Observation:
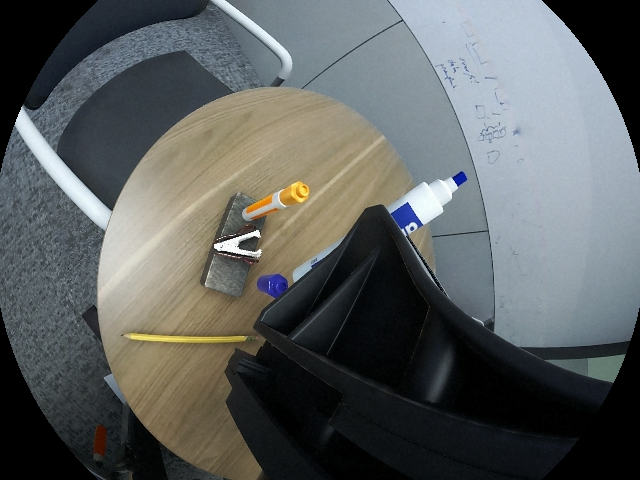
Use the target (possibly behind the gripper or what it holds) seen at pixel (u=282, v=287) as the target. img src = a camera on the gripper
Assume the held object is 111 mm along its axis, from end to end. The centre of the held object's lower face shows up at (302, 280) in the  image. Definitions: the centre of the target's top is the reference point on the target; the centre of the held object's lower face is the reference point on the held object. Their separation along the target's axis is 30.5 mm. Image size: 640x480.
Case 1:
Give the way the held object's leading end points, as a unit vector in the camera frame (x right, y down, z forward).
[-0.72, 0.51, 0.47]
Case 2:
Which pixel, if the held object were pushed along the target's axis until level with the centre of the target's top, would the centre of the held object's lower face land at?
(278, 278)
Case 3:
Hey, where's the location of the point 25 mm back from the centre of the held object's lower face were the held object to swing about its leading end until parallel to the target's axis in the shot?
(330, 283)
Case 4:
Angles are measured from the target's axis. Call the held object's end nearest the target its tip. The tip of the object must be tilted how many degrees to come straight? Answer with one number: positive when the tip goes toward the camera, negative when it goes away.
-8.1°
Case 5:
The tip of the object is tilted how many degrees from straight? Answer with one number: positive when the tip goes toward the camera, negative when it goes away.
+8.1°
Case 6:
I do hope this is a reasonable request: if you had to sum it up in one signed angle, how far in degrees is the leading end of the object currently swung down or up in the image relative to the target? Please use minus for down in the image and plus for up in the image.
-28.6°
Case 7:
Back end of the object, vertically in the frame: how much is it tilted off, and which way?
28.6°, up
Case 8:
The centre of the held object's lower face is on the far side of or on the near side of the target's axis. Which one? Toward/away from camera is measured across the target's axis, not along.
Near side
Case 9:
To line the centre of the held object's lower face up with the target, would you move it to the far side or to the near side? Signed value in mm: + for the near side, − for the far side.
-4.6
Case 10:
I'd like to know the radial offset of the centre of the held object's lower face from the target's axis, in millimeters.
7.7
